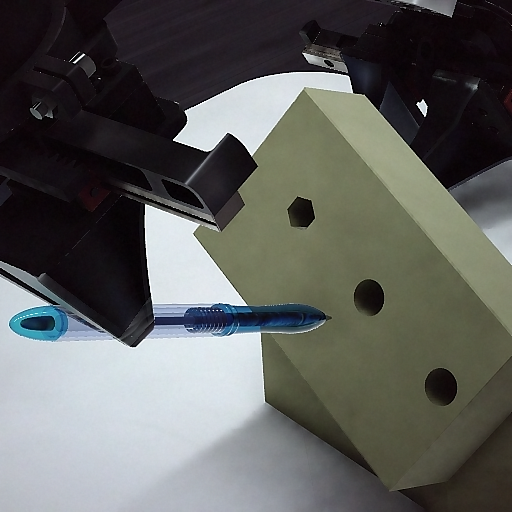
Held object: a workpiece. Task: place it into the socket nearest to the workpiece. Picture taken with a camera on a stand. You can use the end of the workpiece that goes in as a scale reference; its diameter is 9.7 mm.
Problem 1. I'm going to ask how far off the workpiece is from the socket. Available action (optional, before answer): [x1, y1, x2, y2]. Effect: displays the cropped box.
[260, 280, 410, 430]
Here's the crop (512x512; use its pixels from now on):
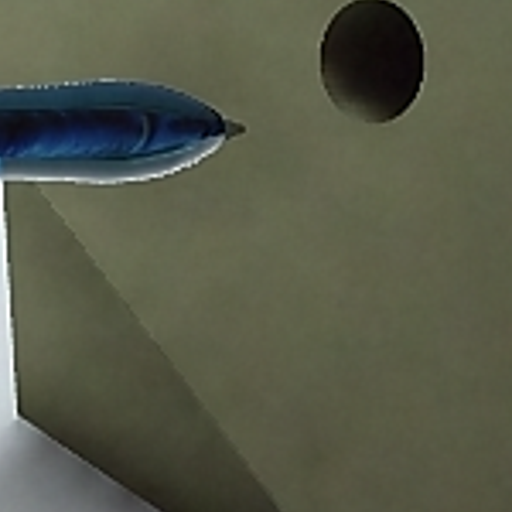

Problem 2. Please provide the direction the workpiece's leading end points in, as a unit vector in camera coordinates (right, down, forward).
[0.66, 0.01, 0.75]

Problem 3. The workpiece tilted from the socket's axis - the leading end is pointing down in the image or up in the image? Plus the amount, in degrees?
Down, 1 deg

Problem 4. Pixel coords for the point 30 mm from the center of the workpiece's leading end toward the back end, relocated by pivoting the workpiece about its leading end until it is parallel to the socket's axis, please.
[57, 136]

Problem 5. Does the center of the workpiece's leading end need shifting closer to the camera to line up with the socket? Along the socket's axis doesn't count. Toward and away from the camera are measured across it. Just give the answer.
Yes

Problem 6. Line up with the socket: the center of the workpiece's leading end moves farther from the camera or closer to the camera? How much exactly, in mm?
Closer, 2.4 mm

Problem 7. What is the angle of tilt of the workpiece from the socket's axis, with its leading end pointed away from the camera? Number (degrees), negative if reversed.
-3

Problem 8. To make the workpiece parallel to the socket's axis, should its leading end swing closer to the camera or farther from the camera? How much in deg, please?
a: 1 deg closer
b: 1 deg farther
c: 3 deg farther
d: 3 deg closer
c

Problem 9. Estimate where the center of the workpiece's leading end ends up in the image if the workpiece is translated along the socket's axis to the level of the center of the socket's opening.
[354, 124]

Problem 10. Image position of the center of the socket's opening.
[371, 60]

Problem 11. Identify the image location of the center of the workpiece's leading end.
[244, 129]

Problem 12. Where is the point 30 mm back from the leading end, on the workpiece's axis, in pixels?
[44, 133]

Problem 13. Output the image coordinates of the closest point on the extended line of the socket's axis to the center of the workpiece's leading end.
[262, 63]
